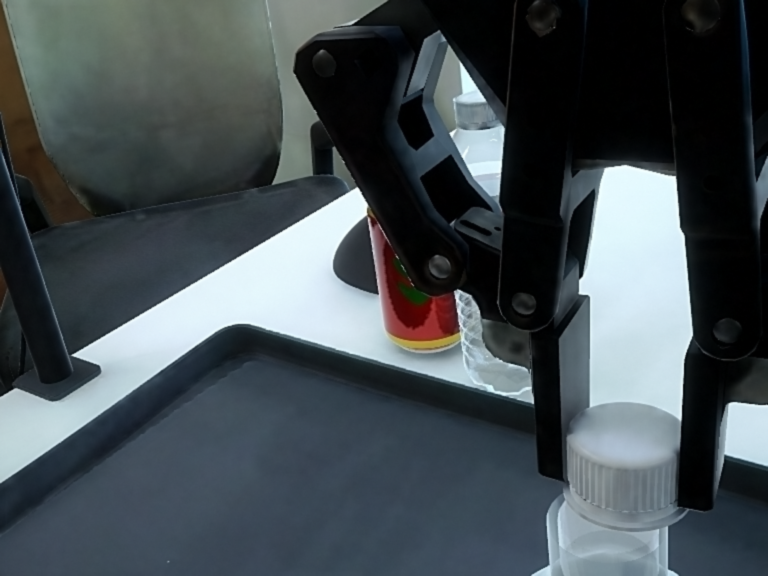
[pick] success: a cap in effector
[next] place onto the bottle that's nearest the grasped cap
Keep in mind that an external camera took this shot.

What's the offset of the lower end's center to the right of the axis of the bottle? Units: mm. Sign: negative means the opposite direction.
4

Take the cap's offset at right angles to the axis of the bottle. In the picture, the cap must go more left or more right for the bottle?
More left

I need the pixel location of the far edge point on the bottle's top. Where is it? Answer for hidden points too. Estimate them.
[607, 485]

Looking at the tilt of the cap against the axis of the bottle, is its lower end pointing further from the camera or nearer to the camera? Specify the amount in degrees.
Nearer, 3.9°

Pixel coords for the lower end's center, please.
[626, 493]

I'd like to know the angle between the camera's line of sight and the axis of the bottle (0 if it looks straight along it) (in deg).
48.3°

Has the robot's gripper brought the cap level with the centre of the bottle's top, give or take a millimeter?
No

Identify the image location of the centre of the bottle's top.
[607, 517]

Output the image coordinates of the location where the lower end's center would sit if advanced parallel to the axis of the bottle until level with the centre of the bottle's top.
[626, 518]

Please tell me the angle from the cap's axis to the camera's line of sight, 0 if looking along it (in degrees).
53.7°

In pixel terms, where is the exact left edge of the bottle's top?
[557, 515]
